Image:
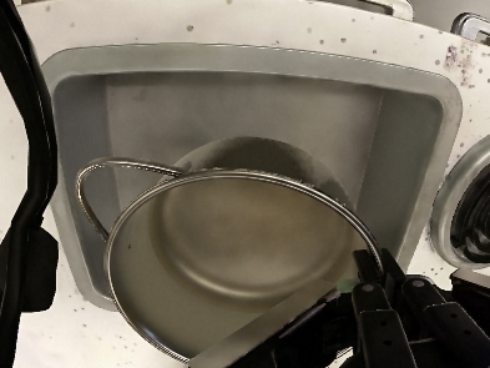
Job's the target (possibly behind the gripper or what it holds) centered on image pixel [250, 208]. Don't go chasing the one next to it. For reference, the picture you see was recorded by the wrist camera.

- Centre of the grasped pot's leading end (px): [252, 226]
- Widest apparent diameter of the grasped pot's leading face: 174 px
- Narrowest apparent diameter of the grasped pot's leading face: 144 px
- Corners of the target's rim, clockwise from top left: [48, 77], [450, 99], [385, 289], [98, 300]
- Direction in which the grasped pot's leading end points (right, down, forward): [-0.05, -0.55, 0.83]
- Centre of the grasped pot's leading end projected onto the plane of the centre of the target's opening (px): [251, 217]
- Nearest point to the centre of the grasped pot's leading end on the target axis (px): [252, 216]
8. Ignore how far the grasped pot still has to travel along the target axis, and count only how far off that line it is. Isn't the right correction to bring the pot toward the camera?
Yes
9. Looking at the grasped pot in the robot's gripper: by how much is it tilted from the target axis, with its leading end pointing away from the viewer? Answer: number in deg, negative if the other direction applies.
3
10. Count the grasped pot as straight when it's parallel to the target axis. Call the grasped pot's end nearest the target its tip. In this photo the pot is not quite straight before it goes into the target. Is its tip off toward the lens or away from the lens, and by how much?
Away from the lens, 3°
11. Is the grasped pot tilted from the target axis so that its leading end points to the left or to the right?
Right
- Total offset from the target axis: 7.1 mm
